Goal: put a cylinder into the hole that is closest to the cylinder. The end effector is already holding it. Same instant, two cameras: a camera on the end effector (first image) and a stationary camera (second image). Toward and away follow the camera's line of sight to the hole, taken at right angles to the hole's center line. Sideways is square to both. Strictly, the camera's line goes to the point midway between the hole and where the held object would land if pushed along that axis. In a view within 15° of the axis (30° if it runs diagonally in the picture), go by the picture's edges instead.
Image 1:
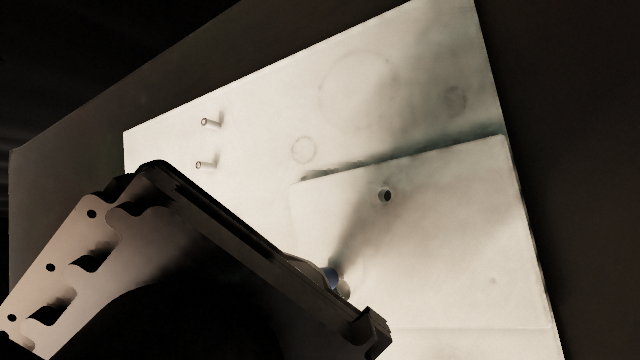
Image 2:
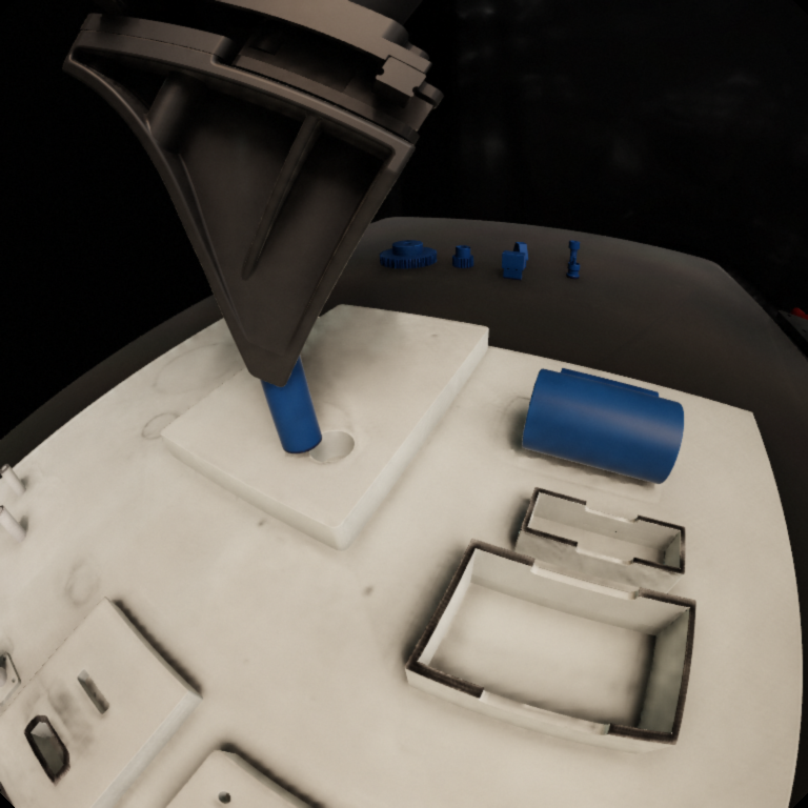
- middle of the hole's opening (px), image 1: (339, 290)
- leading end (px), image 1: (328, 278)
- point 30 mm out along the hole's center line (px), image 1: (318, 302)
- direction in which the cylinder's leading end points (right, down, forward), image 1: [0.41, 0.22, 0.89]
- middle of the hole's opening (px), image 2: (331, 445)
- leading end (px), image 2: (302, 442)
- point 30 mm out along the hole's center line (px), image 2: (315, 377)
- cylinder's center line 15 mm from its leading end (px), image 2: (291, 407)
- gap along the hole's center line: 2.5 mm
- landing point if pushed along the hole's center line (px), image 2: (303, 447)
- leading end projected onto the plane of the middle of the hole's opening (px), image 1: (330, 277)
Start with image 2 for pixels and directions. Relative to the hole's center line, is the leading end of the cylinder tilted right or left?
right
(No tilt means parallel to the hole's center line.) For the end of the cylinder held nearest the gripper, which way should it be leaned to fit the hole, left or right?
right
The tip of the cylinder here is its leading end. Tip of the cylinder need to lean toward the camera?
No
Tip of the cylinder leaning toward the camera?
Yes
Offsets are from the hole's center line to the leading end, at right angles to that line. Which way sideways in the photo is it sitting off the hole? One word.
left
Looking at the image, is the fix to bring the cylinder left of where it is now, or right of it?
The fix is to bring it right.
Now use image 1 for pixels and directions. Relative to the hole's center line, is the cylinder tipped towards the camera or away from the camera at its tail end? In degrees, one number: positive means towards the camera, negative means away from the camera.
7
